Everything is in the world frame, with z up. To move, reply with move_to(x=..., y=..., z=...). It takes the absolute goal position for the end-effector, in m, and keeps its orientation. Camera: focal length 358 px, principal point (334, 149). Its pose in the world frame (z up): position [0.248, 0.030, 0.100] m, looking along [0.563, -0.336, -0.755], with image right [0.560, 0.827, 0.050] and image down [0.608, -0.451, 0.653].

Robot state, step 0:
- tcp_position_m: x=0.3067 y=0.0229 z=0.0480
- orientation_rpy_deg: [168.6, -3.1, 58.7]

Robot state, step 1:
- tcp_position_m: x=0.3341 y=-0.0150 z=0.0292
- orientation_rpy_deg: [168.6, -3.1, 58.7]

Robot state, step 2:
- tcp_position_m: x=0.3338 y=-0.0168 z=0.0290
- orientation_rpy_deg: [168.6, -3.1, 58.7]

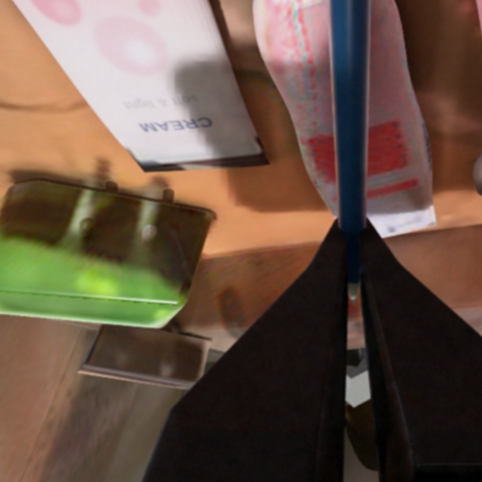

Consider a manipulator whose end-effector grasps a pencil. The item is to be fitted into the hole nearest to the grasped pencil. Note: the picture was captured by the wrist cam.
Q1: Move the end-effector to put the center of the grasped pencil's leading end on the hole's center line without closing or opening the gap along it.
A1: move_to(x=0.3330, y=-0.0182, z=0.0273)
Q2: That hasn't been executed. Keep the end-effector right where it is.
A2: move_to(x=0.3338, y=-0.0168, z=0.0290)
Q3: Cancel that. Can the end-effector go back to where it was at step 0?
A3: move_to(x=0.3067, y=0.0229, z=0.0480)
